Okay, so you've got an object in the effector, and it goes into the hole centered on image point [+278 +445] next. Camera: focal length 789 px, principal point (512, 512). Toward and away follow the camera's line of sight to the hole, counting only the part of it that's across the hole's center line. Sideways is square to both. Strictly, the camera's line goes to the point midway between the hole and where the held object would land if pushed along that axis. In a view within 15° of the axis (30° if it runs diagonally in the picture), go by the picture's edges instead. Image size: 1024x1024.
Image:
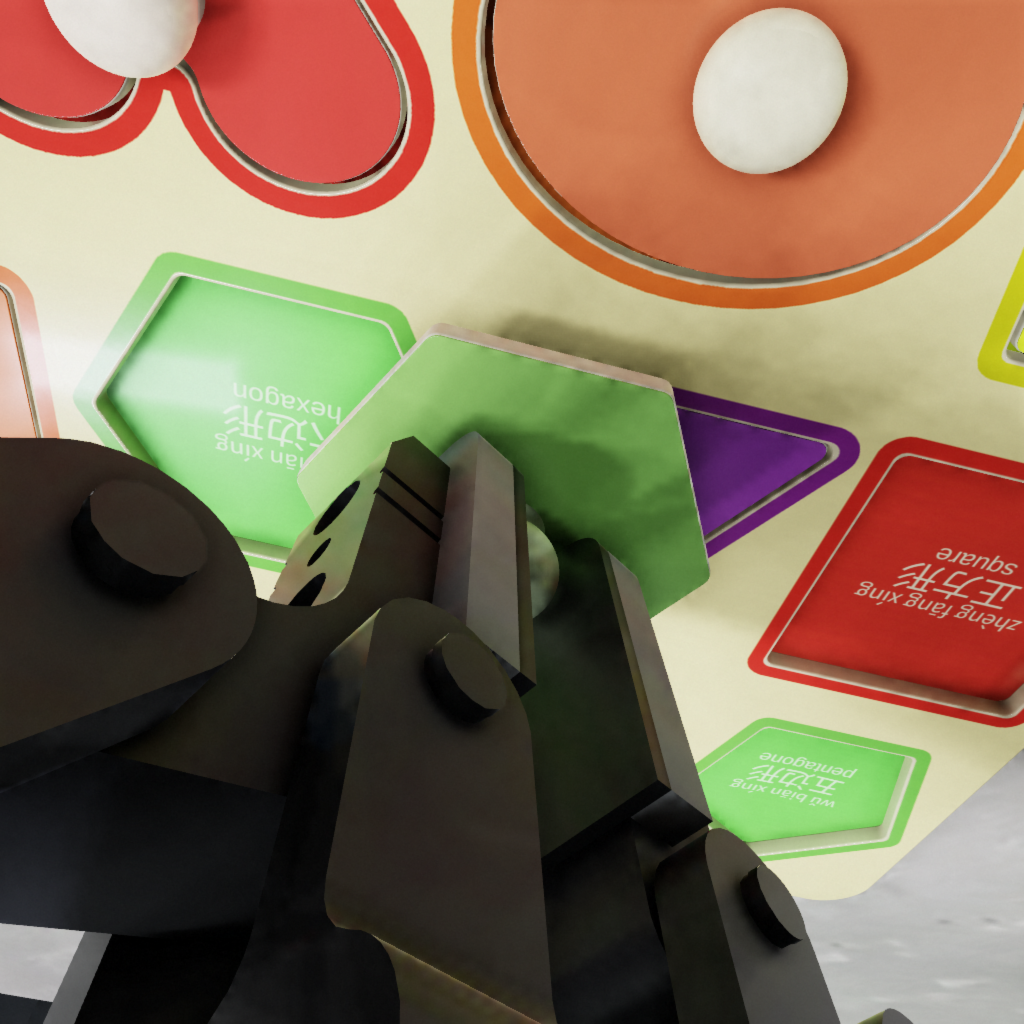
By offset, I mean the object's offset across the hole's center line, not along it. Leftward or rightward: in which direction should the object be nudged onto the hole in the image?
Leftward
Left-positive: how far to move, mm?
31 mm
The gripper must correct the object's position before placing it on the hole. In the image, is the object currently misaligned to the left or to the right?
To the right
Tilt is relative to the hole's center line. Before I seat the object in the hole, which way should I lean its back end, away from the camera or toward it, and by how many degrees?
Away from the camera, by 3 degrees.
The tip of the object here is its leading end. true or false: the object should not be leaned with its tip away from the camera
true
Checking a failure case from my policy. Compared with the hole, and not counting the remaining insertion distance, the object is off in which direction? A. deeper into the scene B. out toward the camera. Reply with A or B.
B
